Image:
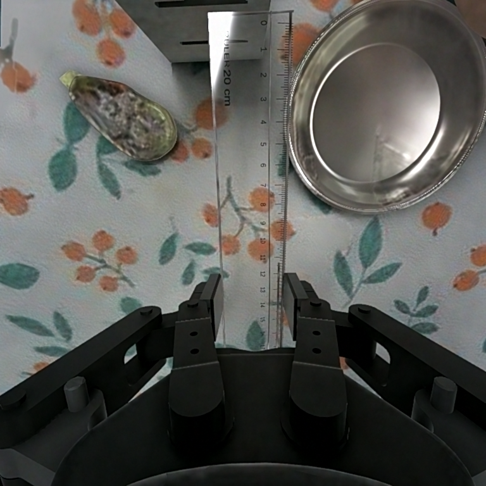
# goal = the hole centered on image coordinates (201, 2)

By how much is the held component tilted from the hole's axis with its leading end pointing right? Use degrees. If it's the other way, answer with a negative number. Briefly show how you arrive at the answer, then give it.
Leading end at (250, 10)
50 mm back along its center line: (251, 134)
If it were straight, that would be at (252, 135)
The difference has a component of 0.9 px left
At about 2.03 px/mm, that's 0.9 / 2.03 = 0.4 mm
Its tail end leans asin(0.4 / 50) = 0° that way
=> 0
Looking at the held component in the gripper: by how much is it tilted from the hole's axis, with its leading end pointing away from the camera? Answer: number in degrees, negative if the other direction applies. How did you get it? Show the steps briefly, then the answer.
If it were straight, the held component would be seen about 68° from end-on
It's seen about 66° from end-on
Its tail end leans 68 - 66 = 2° closer to the camera, so its leading end points farther from the camera
=> 2
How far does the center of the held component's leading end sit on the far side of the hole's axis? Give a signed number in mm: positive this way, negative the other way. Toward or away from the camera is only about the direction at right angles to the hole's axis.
-5.0
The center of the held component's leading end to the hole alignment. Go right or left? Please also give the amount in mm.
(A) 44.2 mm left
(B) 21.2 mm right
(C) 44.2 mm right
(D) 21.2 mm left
D
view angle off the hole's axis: 67°
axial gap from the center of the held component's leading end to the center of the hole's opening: 5.3 mm
